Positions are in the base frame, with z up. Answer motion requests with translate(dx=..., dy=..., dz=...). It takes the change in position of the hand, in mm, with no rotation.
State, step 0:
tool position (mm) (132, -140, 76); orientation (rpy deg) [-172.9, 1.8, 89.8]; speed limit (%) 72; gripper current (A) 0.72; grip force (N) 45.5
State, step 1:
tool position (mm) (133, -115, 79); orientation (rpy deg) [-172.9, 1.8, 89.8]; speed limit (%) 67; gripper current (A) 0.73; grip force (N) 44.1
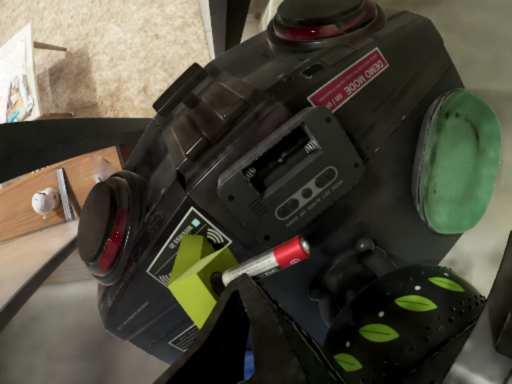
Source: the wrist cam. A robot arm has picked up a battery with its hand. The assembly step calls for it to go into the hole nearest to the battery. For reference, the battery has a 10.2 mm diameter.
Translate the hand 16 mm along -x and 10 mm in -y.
translate(dx=-16, dy=-10, dz=0)
